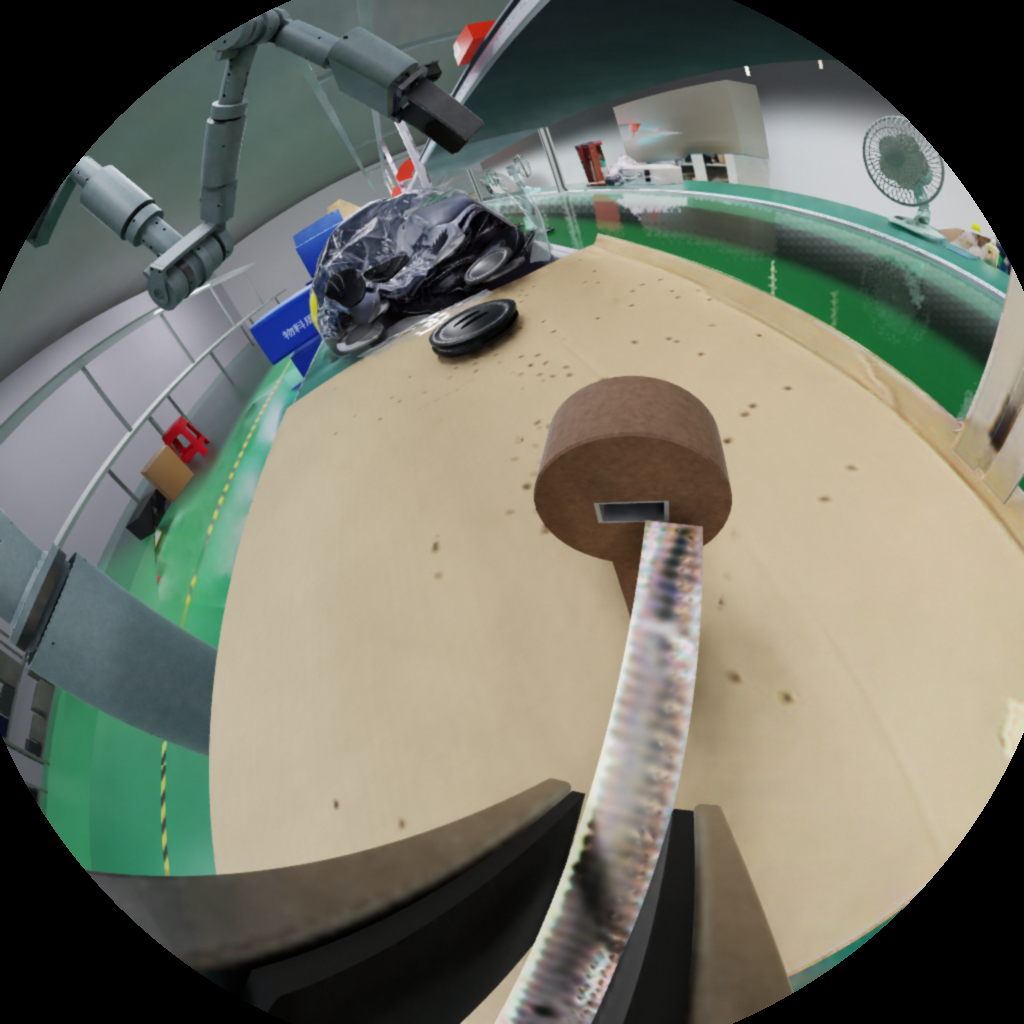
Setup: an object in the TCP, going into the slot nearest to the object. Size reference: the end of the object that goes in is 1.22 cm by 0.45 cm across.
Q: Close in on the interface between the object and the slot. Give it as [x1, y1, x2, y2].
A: [550, 460, 880, 790]
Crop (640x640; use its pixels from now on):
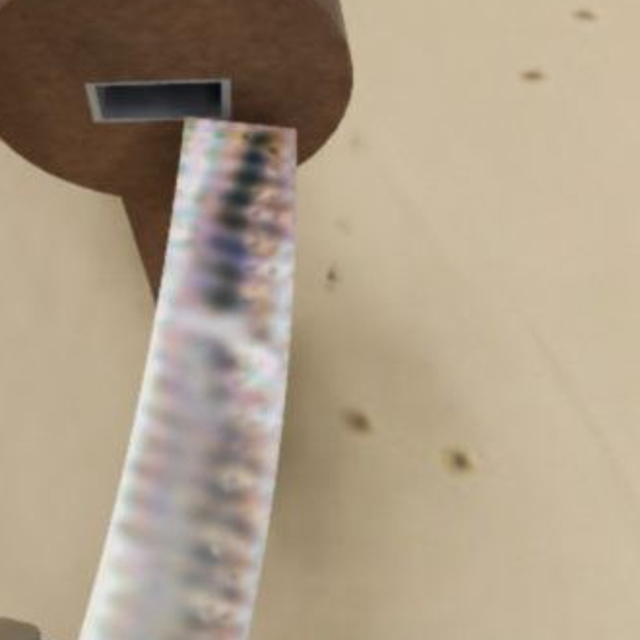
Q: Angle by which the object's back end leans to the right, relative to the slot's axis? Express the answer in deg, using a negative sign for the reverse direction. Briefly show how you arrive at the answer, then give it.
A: Leading end at (241, 130)
30 mm back along its center line: (209, 404)
If it were straight, that would be at (235, 408)
The difference has a component of 26.5 px to the left
At about 11.21 px/mm, that's 26.5 / 11.21 = 2.4 mm
Its back end leans asin(2.4 / 30) = 5° that way, so its leading end points to the right
Final answer: -5
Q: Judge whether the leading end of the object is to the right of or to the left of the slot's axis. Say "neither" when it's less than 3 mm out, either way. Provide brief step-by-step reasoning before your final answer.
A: Leading end at (241, 130), slot at (159, 101)
Gap along the axis ≈ 2.5 mm
Pushed straight in, it lands at (240, 111)
Its miss has a component of 81.0 px to the right
Scale that way ≈ 9.05 px/mm
Offset = 81.0 / 9.05 = 9.0 mm
Final answer: right
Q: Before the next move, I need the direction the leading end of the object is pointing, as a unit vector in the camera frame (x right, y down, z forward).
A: [0.30, -0.77, 0.56]
